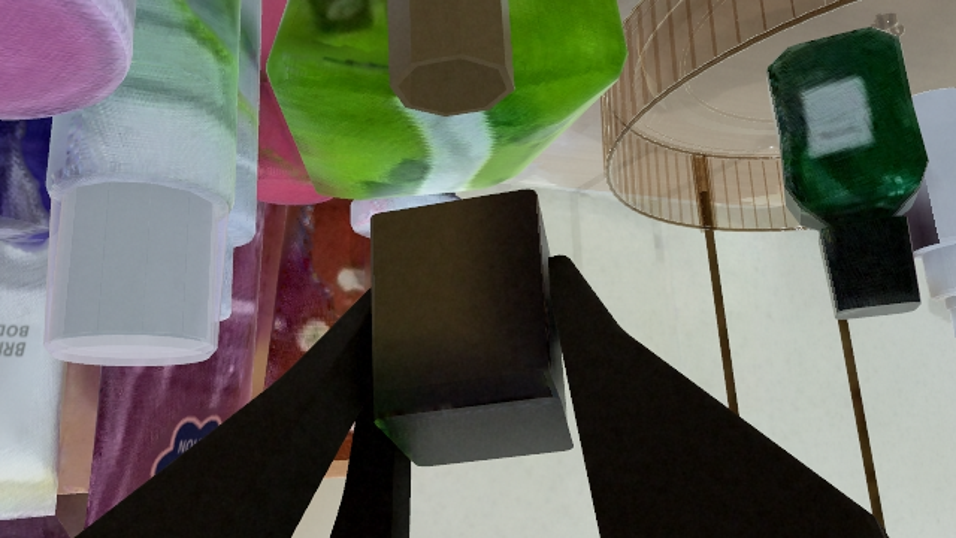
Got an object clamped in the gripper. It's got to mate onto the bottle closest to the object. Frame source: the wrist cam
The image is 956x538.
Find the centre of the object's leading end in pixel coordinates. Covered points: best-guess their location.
(469, 251)
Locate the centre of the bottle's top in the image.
(452, 88)
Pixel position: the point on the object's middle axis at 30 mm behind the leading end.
(479, 414)
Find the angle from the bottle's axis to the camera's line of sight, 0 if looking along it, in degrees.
61°
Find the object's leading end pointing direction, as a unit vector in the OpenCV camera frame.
[-0.06, -0.86, 0.51]
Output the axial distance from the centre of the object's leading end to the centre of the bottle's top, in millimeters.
31.9 mm
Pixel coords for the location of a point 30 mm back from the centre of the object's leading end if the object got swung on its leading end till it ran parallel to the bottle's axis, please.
(478, 424)
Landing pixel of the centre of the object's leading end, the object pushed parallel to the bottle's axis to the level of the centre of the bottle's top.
(461, 88)
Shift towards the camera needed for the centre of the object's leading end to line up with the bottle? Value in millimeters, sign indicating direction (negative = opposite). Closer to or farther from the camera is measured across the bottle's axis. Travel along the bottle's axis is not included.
+0.3
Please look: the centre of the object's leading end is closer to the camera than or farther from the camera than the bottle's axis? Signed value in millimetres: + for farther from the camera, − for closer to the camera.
+0.3
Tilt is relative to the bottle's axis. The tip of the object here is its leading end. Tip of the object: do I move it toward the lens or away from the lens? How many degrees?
Toward the lens, 16°
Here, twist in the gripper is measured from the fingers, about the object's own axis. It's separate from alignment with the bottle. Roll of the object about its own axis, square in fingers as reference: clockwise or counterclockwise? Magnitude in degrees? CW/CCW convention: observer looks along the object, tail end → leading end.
0°
